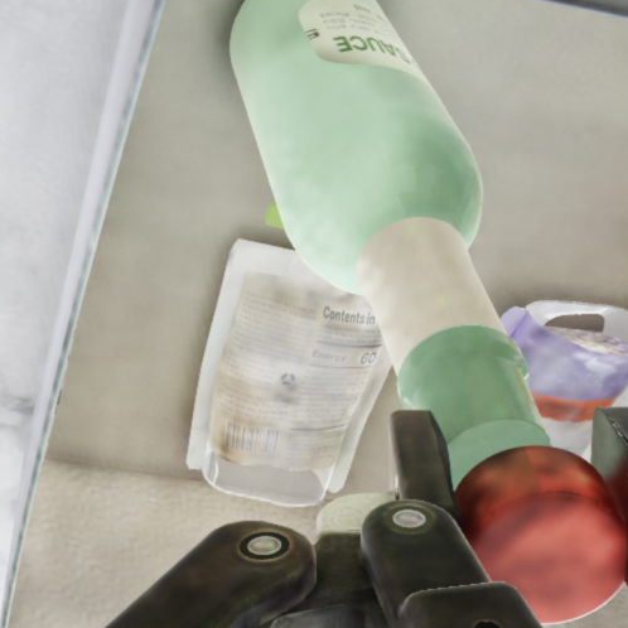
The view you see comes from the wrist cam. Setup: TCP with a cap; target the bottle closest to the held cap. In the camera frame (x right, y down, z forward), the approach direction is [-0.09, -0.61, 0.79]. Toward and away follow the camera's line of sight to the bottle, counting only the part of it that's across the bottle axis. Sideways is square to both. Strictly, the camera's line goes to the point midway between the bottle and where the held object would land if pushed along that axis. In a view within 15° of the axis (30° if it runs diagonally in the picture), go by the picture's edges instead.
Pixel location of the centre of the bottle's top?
(494, 461)

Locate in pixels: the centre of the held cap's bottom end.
(529, 511)

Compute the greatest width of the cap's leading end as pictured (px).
161

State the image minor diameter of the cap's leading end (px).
128

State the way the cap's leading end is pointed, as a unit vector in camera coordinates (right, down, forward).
[0.03, -0.39, 0.92]

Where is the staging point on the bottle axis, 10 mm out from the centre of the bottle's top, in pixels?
(511, 505)

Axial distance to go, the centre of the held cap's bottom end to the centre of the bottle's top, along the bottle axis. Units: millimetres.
12.1 mm

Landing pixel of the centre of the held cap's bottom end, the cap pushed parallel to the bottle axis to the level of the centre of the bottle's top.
(507, 457)

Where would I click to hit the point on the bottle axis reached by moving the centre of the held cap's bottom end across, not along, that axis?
(515, 515)

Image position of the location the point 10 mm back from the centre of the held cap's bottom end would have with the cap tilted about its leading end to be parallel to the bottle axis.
(549, 561)

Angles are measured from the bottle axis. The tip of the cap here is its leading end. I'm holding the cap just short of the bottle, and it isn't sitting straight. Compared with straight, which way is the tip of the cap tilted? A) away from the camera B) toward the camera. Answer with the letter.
A

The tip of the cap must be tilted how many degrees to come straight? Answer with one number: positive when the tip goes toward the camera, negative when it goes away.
+16.3°
